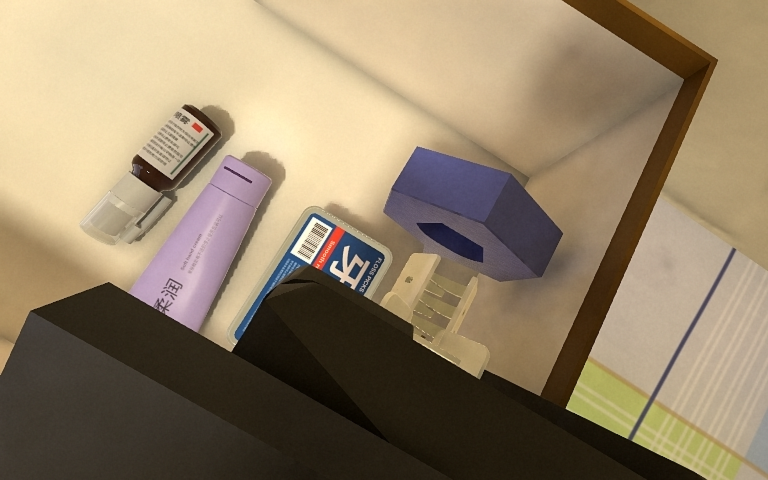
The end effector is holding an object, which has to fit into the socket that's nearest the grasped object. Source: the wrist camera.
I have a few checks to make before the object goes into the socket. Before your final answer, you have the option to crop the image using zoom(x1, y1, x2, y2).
zoom(390, 190, 570, 370)
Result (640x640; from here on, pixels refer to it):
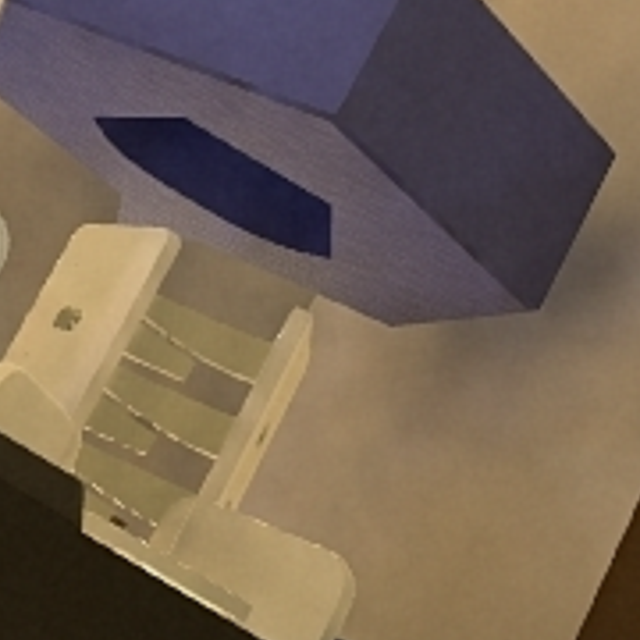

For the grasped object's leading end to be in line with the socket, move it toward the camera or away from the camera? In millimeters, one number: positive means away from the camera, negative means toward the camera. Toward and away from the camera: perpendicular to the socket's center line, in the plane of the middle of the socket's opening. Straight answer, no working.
-0.4

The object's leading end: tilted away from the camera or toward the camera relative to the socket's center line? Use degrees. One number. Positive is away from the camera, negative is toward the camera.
4

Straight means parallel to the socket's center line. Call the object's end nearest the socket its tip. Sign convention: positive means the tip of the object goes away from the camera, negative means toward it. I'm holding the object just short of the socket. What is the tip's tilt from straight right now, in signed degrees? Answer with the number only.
4

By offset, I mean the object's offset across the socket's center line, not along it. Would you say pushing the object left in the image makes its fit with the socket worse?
No

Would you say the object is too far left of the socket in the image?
No
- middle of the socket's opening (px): (221, 182)
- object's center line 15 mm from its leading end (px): (149, 391)
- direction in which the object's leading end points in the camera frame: [0.49, -0.83, 0.24]
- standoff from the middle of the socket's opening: 12.1 mm
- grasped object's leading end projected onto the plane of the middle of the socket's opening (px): (252, 200)
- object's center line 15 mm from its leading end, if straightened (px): (146, 391)
